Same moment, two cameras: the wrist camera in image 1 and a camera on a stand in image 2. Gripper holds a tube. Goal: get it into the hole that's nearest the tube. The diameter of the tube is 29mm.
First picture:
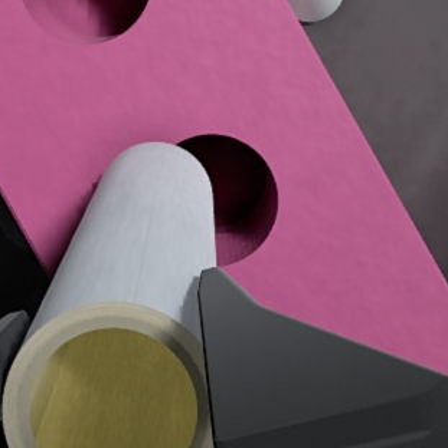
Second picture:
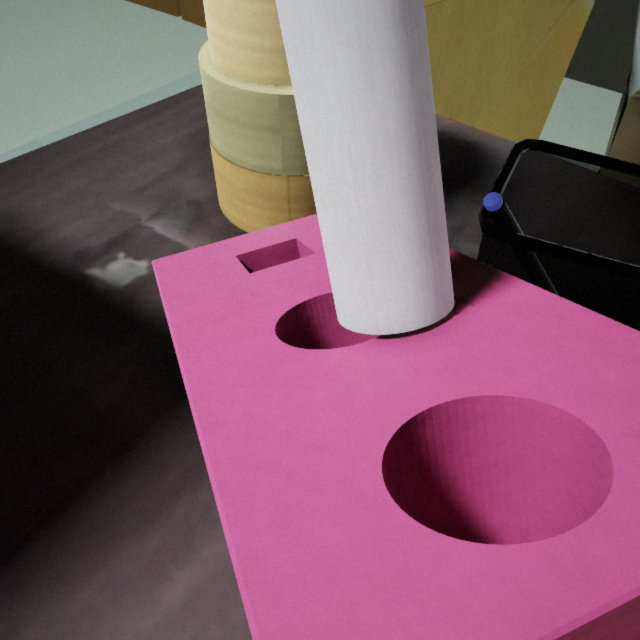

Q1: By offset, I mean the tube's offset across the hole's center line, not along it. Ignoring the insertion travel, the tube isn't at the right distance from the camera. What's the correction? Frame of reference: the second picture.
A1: Move it farther from the camera.

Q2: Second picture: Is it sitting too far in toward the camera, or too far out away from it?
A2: Too far in toward the camera

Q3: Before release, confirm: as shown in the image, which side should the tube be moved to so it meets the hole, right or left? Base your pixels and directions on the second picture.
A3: Left
